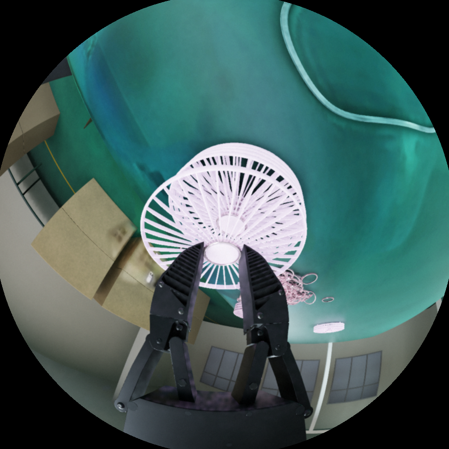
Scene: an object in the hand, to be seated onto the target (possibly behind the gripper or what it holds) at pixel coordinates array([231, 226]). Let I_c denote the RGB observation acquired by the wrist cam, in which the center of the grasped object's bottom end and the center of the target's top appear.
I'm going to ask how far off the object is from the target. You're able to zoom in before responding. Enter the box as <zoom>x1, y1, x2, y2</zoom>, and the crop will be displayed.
<zoom>130, 80, 340, 290</zoom>
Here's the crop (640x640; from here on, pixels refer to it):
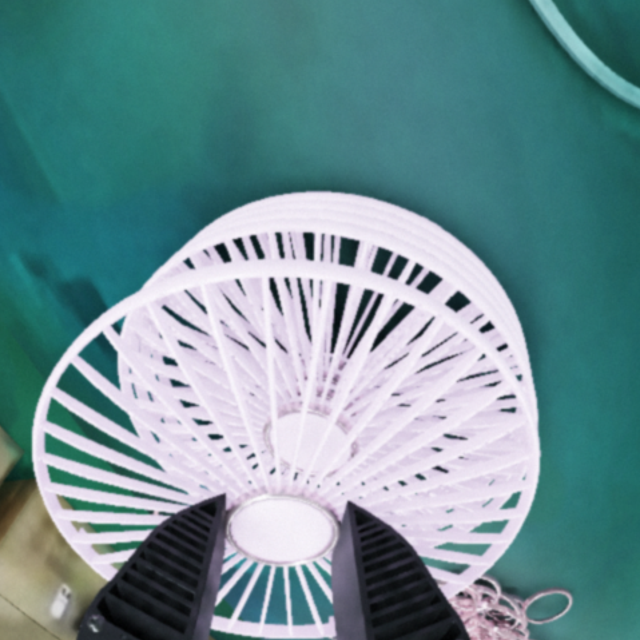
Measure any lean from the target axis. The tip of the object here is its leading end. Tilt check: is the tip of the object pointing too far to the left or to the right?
left
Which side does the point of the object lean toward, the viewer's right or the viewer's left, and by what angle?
The viewer's left, 12°
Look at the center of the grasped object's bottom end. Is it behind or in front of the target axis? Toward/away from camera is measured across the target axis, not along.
In front
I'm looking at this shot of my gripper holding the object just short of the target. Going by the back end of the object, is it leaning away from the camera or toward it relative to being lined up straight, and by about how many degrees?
Toward the camera, 8°
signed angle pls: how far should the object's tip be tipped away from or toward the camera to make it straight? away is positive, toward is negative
-8°
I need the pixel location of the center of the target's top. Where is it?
(309,446)
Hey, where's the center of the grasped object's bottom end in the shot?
(283,500)
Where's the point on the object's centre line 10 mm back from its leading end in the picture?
(281,528)
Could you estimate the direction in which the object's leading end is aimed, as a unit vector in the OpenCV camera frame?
[0.03, -0.65, 0.76]
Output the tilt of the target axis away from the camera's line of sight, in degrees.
48°
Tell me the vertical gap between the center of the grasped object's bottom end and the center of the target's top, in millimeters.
24 mm
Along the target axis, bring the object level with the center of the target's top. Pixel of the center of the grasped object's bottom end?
(304,440)
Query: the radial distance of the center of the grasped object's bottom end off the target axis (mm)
3 mm
